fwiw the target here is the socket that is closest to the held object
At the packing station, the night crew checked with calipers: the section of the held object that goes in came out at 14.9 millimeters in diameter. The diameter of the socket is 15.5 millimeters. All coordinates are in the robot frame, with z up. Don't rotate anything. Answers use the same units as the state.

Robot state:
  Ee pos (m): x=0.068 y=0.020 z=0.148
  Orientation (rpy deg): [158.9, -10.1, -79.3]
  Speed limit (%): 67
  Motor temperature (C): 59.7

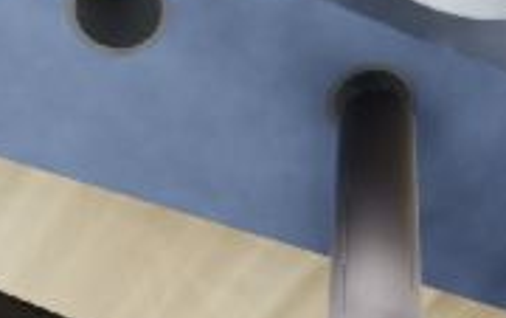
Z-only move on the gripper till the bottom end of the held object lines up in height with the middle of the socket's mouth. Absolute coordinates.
x=0.068 y=0.020 z=0.143
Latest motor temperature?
59.7 C
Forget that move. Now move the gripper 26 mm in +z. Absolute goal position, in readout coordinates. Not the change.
x=0.068 y=0.020 z=0.174
